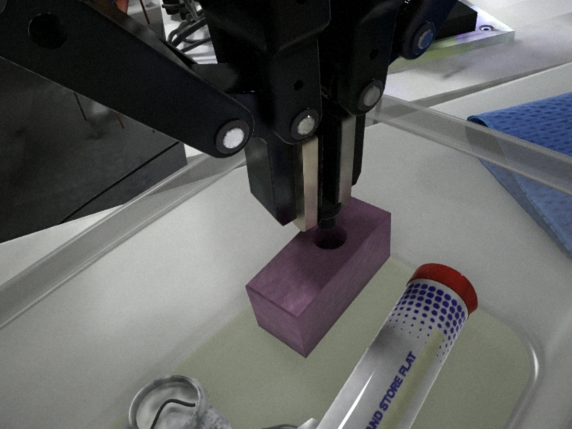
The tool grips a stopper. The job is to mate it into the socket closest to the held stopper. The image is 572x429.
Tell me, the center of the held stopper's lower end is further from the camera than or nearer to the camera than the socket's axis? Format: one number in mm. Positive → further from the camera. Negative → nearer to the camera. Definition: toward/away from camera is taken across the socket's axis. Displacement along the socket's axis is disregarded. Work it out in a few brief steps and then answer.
Leading end at (326, 224), socket at (329, 236)
Gap along the axis ≈ 2.0 mm
Pushed straight in, it lands at (327, 228)
Its miss has a component of 8.1 px further from the camera
Scale that way ≈ 2.29 px/mm
Offset = 8.1 / 2.29 = 3.5 mm
Answer: +3.5
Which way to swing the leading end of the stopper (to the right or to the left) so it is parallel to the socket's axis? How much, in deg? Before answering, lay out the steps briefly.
Leading end at (326, 224)
10 mm back along its center line: (323, 202)
If it were straight, that would be at (324, 201)
The difference has a component of 0.6 px to the left
At about 3.31 px/mm, that's 0.6 / 3.31 = 0.2 mm
Its rear end leans asin(0.2 / 10) = 1° that way, so its leading end points to the right
Answer: 1 degree left
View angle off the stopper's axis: 41 degrees
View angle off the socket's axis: 43 degrees
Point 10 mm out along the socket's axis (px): (326, 213)
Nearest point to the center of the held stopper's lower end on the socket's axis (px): (328, 232)
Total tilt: 3 degrees
